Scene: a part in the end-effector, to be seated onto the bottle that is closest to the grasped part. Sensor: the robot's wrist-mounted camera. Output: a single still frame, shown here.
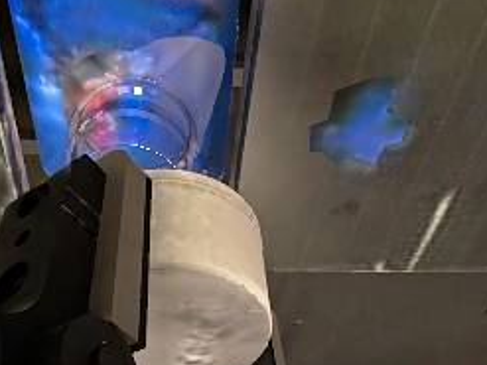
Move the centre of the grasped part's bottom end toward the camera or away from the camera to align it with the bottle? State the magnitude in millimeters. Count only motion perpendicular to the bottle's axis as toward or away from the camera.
away, 12.7 mm
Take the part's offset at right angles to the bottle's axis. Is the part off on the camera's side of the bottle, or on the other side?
the camera's side
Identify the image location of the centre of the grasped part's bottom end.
x=163, y=247
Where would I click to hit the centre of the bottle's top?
x=128, y=196
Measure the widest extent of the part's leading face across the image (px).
196 px
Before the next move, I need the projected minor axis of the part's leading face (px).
138 px
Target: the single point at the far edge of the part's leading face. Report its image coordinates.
x=159, y=307
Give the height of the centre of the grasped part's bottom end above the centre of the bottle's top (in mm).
32.2 mm
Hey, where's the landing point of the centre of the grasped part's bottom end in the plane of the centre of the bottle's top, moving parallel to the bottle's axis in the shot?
x=162, y=158
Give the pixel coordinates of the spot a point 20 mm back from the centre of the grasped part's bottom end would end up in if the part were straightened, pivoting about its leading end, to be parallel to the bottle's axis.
x=164, y=324
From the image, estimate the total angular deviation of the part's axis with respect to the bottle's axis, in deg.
1 degree
